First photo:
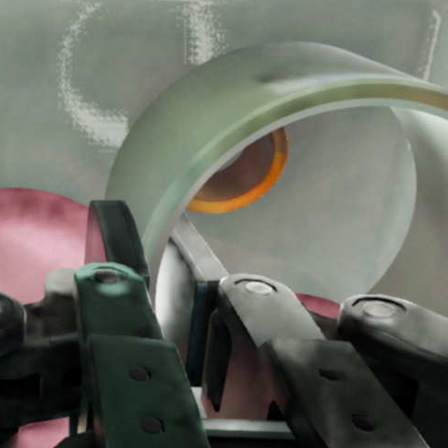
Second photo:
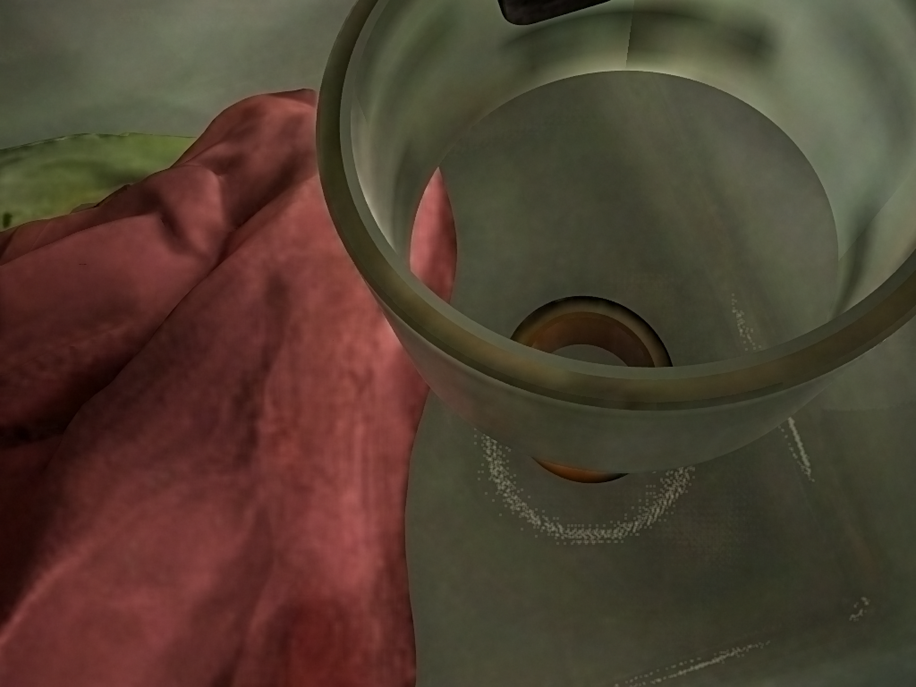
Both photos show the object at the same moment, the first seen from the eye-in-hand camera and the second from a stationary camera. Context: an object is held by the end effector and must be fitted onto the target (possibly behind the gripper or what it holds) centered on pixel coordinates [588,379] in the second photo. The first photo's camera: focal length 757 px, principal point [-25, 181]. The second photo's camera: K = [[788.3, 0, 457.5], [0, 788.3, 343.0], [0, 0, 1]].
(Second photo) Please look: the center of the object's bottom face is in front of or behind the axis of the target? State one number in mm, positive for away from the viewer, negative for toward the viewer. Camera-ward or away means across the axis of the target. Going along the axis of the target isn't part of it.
8
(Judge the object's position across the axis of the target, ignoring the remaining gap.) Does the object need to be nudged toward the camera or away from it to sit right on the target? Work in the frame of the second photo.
Toward it
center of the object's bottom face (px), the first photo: [266, 209]
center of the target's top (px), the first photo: [219, 153]
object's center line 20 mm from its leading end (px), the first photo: [295, 240]
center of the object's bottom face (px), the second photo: [617, 242]
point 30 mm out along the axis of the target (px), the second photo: [592, 343]
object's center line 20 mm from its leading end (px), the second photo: [626, 188]
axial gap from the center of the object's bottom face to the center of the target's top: 66 mm
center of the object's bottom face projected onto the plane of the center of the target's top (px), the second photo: [601, 350]
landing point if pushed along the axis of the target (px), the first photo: [202, 136]
